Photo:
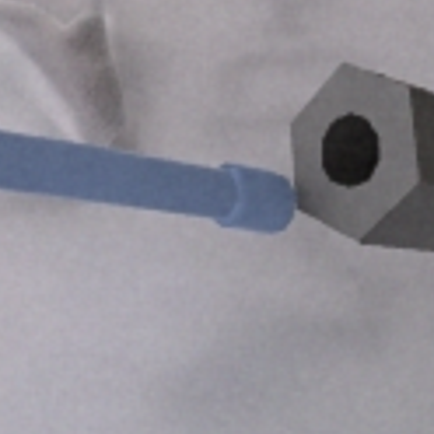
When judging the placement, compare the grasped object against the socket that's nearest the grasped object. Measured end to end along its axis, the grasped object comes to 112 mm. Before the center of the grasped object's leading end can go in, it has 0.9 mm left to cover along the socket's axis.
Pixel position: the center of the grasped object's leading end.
[277, 204]
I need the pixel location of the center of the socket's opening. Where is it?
[350, 150]
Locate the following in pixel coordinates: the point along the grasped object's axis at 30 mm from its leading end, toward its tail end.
[30, 158]
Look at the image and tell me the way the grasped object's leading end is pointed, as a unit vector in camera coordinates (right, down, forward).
[0.90, 0.11, 0.41]
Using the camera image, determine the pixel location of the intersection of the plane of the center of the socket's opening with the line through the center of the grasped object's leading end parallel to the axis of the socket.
[283, 204]
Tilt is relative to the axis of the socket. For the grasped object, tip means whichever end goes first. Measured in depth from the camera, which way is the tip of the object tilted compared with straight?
Toward the camera
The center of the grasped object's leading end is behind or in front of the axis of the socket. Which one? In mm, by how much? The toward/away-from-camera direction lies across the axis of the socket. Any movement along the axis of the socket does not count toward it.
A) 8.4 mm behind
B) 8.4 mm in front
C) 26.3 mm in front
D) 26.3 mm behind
A
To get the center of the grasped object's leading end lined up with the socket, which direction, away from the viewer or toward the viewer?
toward
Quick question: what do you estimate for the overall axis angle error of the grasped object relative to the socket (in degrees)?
5°
